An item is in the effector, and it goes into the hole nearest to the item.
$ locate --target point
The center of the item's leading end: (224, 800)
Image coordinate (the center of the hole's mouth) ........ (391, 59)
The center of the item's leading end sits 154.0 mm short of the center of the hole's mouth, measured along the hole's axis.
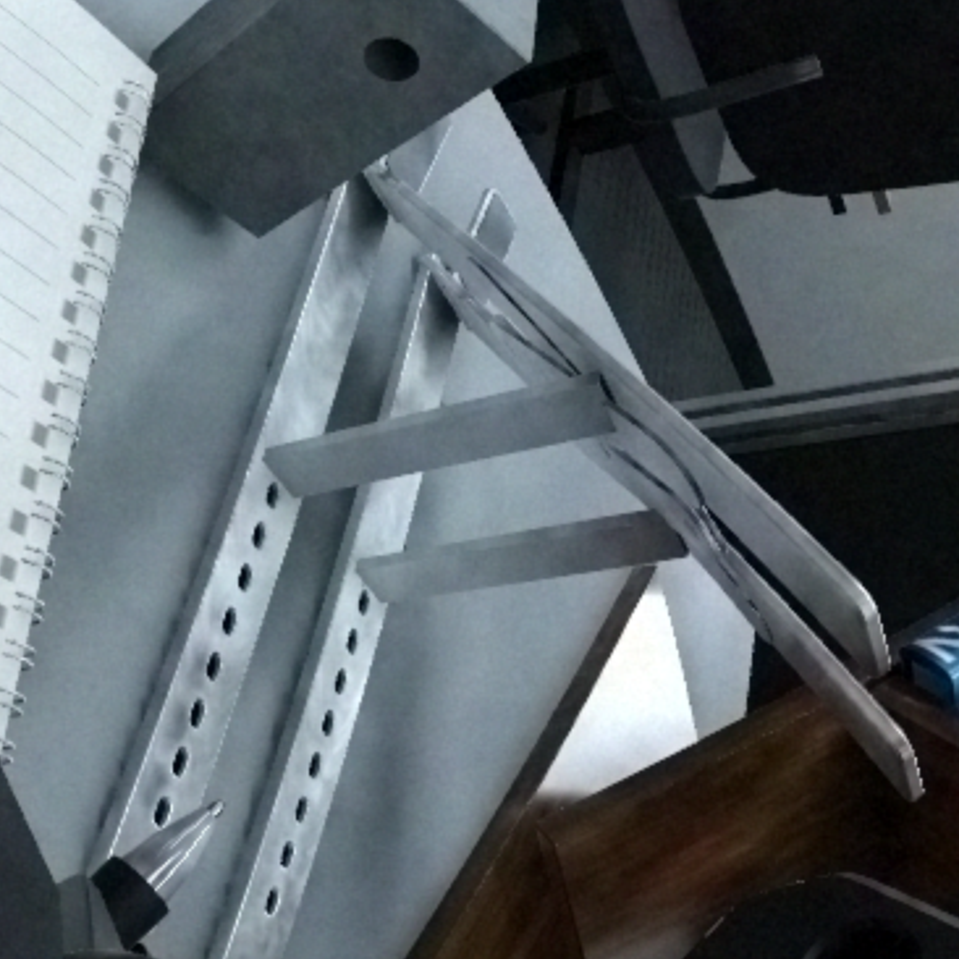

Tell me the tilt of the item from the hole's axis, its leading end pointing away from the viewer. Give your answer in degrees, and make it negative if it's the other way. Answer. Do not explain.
-1

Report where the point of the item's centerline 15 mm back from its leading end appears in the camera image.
(149, 875)

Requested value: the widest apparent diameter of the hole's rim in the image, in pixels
57 px

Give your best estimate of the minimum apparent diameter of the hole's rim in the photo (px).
42 px

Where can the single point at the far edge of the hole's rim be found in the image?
(386, 80)

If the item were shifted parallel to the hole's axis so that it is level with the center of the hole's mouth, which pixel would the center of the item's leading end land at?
(402, 65)

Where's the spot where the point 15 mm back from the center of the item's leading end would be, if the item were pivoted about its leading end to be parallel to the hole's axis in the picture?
(195, 901)

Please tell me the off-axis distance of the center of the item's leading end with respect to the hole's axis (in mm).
2.5 mm
